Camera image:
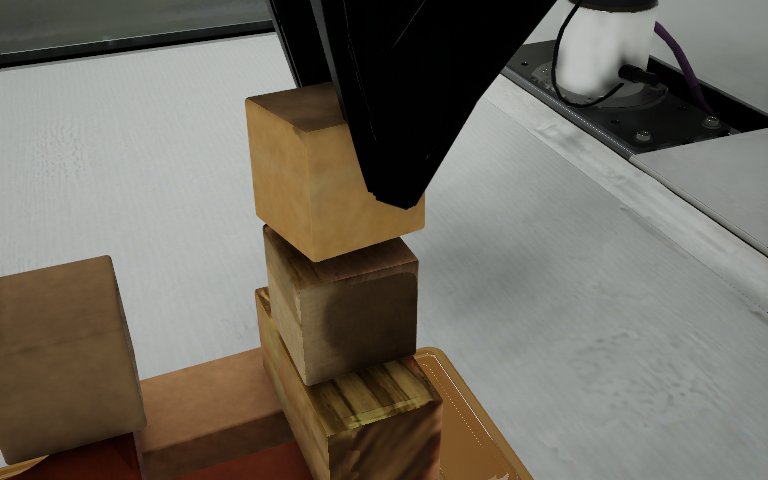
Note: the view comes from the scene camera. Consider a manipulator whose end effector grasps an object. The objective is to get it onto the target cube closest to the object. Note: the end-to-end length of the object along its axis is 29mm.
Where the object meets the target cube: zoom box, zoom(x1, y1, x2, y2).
zoom(210, 60, 530, 380)
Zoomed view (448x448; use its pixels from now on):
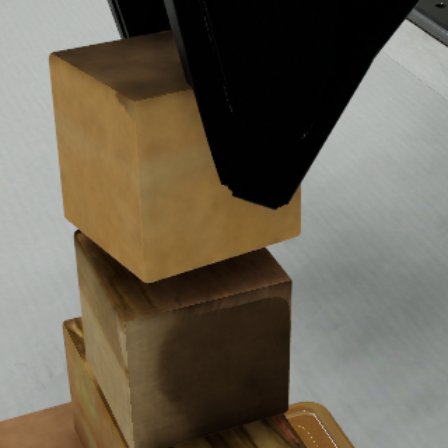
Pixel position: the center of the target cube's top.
(179, 252)
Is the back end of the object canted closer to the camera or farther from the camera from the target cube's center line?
farther
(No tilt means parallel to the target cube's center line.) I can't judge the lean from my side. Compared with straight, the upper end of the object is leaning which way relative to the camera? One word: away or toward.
away
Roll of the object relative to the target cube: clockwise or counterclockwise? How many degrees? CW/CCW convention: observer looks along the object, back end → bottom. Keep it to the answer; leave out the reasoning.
counterclockwise, 10°
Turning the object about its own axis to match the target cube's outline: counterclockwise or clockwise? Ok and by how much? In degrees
clockwise, 10°
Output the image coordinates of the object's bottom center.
(180, 228)
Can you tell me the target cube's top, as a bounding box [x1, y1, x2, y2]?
[70, 193, 295, 322]
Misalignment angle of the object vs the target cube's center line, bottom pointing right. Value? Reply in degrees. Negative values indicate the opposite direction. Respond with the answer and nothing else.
0
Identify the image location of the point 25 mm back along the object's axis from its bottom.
(173, 82)
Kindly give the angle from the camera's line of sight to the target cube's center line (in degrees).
57°
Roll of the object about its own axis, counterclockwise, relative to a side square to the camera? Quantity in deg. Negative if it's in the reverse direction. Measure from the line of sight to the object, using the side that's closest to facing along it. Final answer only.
29
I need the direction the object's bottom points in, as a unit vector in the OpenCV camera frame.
[0.02, 0.89, 0.45]
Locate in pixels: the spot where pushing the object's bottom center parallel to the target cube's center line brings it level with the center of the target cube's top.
(181, 252)
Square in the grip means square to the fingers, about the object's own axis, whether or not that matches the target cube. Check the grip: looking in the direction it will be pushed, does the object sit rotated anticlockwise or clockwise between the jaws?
It sits rotated anticlockwise between the jaws.
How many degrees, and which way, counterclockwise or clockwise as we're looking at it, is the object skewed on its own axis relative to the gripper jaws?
9 degrees counterclockwise
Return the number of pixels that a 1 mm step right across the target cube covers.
6.0
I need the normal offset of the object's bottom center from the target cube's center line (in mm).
0.4 mm
